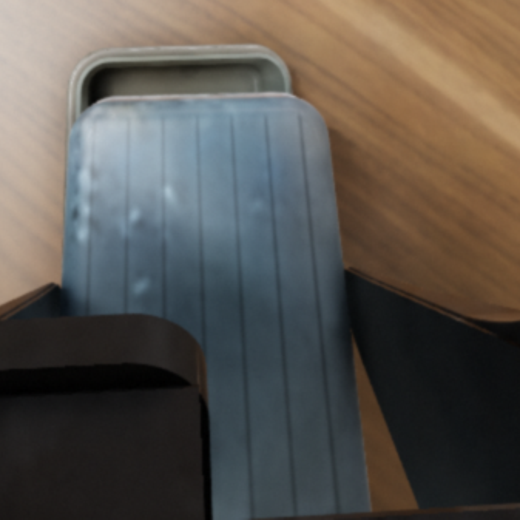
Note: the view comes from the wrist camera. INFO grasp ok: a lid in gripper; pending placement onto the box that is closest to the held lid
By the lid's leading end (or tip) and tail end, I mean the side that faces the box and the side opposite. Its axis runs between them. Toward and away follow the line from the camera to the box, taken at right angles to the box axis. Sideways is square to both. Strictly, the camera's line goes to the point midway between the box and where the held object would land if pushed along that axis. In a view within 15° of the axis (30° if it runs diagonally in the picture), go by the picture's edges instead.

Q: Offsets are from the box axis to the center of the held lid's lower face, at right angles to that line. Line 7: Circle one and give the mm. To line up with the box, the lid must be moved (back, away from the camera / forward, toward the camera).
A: Forward, toward the camera, 14 mm
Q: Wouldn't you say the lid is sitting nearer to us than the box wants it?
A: No
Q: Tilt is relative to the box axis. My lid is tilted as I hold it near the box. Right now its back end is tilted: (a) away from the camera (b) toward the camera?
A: b
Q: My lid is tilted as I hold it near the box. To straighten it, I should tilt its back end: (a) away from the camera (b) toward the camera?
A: a
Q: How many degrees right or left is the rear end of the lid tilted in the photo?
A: 6° left.
